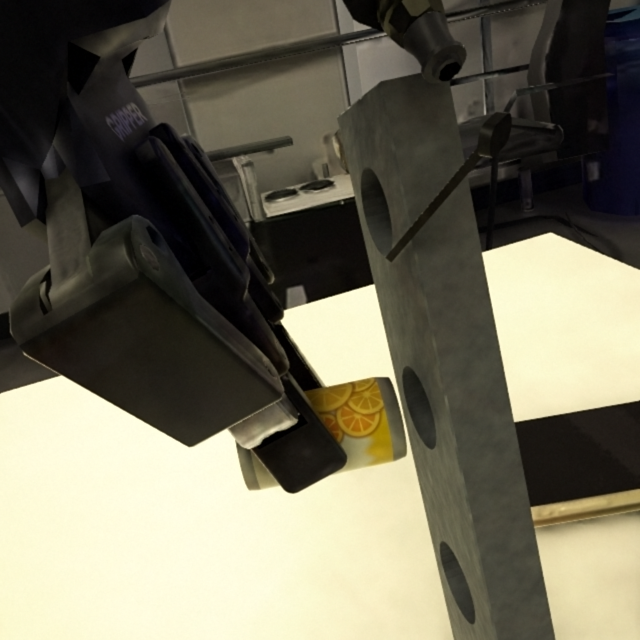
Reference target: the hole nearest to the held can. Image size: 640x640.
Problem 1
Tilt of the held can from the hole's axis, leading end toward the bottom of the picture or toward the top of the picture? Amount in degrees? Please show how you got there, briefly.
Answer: Leading end at (397, 416)
50 mm back along its center line: (245, 447)
If it were straight, that would be at (246, 461)
The difference has a component of 13.5 px toward the top of the picture
At about 3.21 px/mm, that's 13.5 / 3.21 = 4.2 mm
Its tail end leans asin(4.2 / 50) = 5° that way, so its leading end points toward the bottom of the picture
So: Down, 5 degrees
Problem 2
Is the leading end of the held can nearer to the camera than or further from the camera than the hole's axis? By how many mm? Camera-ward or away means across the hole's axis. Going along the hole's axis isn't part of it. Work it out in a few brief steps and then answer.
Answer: Leading end at (397, 416), hole at (418, 407)
Gap along the axis ≈ 9.5 mm
Pushed straight in, it lands at (424, 407)
Its miss has a component of 5.5 px nearer to the camera
Scale that way ≈ 0.79 px/mm
Offset = 5.5 / 0.79 = 7.0 mm
So: Nearer, 7.0 mm
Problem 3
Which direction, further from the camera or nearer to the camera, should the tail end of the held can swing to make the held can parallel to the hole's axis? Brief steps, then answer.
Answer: If it were straight, the held can would be seen about 77° from end-on
It's seen about 83° from end-on
Its tail end leans 83 - 77 = 6° further from the camera, so its leading end points nearer to the camera
So: Nearer
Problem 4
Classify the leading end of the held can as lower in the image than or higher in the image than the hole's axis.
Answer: Lower
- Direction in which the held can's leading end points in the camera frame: [0.98, -0.20, 0.03]
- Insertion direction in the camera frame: [0.95, -0.26, 0.15]
